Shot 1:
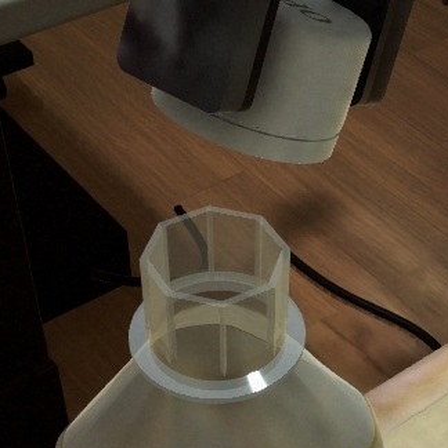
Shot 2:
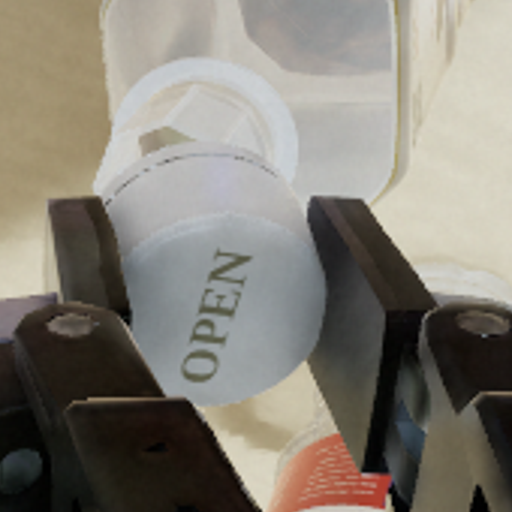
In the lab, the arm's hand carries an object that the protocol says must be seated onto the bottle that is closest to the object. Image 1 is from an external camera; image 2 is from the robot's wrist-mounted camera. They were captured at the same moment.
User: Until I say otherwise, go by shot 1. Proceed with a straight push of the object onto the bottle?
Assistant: Not yet. Swing the object's tail end 18° left and 16° to the near side, pivoting on its leading end. Move the object 4.8 mm left and 9.0 mm to the near side. Then guide it straight on.
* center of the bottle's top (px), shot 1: (215, 253)
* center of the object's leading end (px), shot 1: (242, 122)
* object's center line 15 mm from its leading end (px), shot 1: (271, 34)
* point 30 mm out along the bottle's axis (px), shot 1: (211, 107)
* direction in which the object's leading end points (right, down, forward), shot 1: [-0.33, 0.83, 0.46]
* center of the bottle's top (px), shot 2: (168, 193)
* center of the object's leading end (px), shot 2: (192, 240)
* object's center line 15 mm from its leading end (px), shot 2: (208, 293)
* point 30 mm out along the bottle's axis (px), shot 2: (106, 273)
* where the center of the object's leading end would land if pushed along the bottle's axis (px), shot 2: (229, 186)
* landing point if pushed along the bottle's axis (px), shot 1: (243, 219)
